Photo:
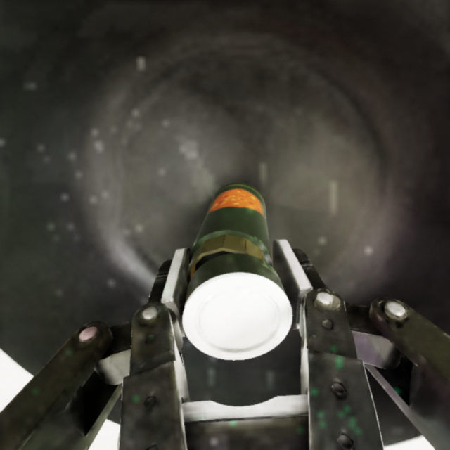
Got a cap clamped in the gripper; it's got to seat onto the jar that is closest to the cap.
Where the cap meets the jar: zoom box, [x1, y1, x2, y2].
[140, 200, 350, 410]
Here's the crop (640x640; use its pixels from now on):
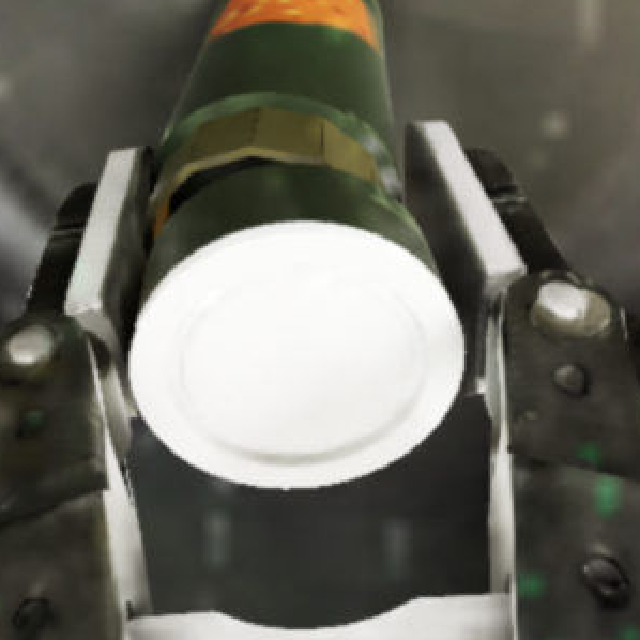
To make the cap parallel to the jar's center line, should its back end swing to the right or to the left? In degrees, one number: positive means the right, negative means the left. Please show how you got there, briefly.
Leading end at (289, 291)
10 mm back along its center line: (294, 343)
If it were straight, that would be at (283, 348)
The difference has a component of 10.8 px to the right
At about 8.05 px/mm, that's 10.8 / 8.05 = 1.3 mm
Its back end leans asin(1.3 / 10) = 7° that way, so its leading end points to the left
Answer: -7
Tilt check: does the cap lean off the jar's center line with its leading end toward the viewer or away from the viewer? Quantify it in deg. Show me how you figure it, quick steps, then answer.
If it were straight, the cap would be seen about 44° from end-on
It's seen about 39° from end-on
Its back end leans 44 - 39 = 5° toward the viewer, so its leading end points away from the viewer
Answer: 5 degrees away
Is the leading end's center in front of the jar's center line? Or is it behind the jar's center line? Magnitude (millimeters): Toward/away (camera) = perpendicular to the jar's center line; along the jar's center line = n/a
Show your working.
Leading end at (289, 291), jar at (266, 255)
Gap along the axis ≈ 4.3 mm
Pushed straight on, it lands at (291, 269)
Its miss has a component of 10.0 px away from the viewer
Scale that way ≈ 5.42 px/mm
Offset = 10.0 / 5.42 = 1.8 mm
Answer: 1.8 mm behind
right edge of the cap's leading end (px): (431, 300)
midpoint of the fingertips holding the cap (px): (280, 169)
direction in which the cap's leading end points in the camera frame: [-0.03, -0.37, 0.93]
